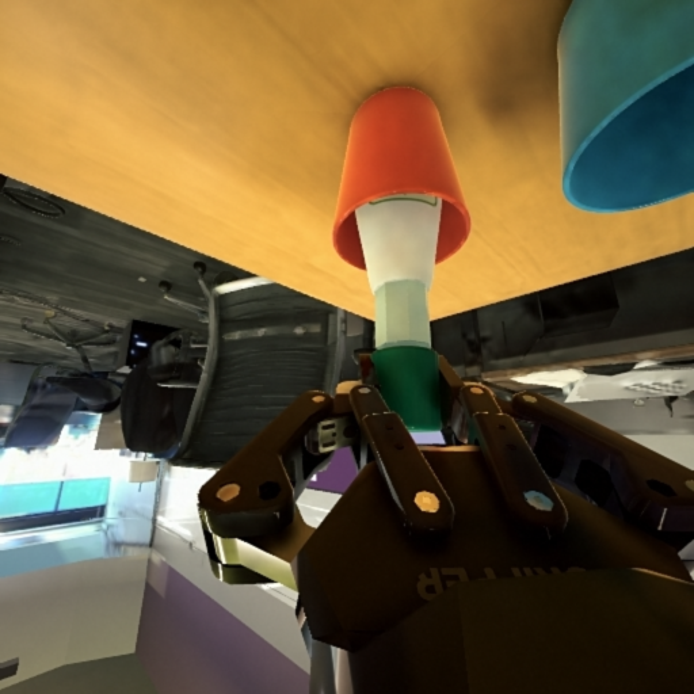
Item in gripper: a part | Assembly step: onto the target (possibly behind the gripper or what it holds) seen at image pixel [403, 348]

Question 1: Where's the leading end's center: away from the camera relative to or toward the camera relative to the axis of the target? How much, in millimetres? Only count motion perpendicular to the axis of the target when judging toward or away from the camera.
Can't tell exactly from this view: probably between 5 mm toward and 7 mm away. I'd look again from closer, or from another side.
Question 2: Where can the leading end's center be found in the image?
(403, 354)
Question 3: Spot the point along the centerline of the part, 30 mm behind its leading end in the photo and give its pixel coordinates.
(405, 413)
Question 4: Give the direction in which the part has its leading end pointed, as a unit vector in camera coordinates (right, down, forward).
[0.03, -0.96, 0.29]
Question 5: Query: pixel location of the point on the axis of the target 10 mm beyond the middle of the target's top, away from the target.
(404, 366)
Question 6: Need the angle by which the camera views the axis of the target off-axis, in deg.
74 degrees
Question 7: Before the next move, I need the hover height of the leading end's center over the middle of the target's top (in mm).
4 mm
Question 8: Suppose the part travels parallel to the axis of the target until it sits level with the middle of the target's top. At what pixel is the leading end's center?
(403, 347)
